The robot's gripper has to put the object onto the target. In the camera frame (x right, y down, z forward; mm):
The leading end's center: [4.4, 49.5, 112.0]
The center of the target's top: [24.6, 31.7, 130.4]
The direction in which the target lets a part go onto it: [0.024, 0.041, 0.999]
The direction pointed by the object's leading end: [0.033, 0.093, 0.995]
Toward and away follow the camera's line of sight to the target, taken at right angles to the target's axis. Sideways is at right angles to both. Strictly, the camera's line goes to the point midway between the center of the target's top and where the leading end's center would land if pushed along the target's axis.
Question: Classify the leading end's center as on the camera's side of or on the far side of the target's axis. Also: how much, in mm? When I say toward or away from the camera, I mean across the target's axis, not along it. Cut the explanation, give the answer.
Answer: Far side, 11.6 mm
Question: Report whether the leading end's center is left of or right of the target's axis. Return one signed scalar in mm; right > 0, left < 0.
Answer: -24.5
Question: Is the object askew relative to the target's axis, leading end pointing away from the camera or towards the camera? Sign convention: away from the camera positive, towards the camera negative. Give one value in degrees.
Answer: 3.0
